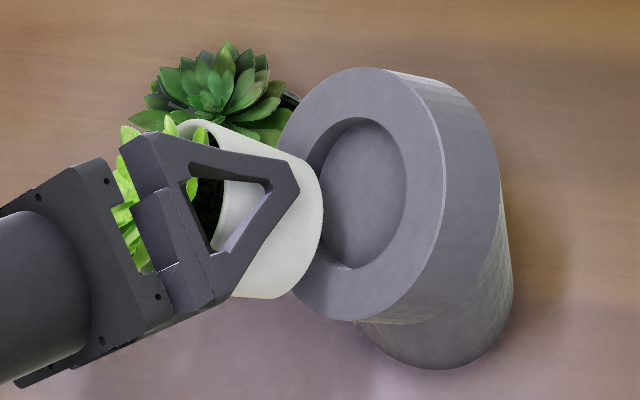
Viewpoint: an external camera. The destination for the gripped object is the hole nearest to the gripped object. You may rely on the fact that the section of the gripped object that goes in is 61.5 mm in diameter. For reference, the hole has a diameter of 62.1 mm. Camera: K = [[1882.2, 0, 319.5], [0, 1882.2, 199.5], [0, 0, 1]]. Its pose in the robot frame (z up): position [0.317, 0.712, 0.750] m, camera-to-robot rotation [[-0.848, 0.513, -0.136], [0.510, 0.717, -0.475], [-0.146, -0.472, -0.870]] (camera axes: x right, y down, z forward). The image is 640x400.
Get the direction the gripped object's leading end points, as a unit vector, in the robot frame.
[-0.65, 0.29, -0.70]
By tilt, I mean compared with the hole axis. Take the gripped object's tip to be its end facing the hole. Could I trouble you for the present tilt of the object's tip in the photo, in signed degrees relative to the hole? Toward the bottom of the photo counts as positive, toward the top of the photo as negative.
+6°
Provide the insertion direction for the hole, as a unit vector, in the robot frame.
[-0.66, 0.11, -0.75]
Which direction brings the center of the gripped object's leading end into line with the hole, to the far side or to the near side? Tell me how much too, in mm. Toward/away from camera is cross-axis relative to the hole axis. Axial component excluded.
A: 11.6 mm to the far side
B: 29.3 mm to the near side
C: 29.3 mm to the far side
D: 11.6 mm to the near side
B
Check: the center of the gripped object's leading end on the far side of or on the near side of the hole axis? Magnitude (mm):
Far side, 29.3 mm
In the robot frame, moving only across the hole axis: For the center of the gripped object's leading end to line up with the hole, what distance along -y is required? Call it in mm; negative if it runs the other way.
-10.4
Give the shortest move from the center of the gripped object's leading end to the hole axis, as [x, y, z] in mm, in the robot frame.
[-23.8, 10.4, 22.4]
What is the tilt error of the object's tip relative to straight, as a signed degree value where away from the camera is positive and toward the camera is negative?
-9°
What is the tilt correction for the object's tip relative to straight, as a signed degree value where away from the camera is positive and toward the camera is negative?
+9°
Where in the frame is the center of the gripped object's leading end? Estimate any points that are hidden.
(282, 228)
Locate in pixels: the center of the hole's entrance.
(350, 193)
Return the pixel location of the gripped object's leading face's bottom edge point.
(268, 298)
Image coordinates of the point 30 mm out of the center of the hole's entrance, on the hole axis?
(296, 185)
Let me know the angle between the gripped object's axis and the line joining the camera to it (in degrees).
57°
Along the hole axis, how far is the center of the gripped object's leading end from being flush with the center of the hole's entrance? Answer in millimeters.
7.8 mm
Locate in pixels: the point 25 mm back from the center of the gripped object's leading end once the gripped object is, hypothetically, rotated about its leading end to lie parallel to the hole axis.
(237, 223)
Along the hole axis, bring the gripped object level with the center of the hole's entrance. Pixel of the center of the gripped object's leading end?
(296, 230)
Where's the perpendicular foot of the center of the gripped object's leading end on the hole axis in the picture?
(337, 191)
